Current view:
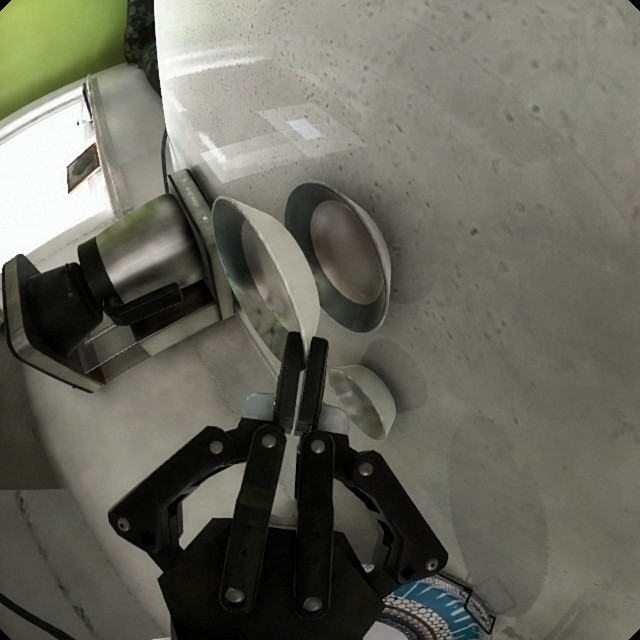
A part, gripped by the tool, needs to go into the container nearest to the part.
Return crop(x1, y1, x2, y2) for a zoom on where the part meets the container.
crop(210, 60, 480, 330)
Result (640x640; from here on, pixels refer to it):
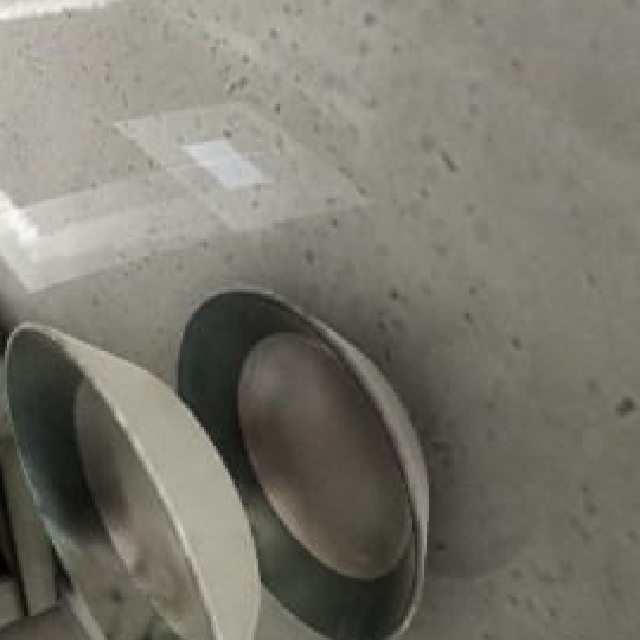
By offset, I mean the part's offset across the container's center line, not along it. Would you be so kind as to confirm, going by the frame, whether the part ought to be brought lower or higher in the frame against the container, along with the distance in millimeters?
Lower, 4.2 mm
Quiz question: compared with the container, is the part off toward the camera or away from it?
Toward it
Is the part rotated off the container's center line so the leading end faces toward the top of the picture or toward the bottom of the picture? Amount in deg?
0°
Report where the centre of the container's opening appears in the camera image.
(279, 477)
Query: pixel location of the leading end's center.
(183, 500)
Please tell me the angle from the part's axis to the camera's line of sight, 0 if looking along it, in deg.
69
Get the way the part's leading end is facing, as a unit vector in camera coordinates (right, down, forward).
[0.81, -0.45, 0.38]
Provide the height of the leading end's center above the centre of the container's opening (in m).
0.0268
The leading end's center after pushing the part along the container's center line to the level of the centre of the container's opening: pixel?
(286, 453)
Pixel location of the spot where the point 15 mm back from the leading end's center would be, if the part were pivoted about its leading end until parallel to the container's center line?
(119, 531)
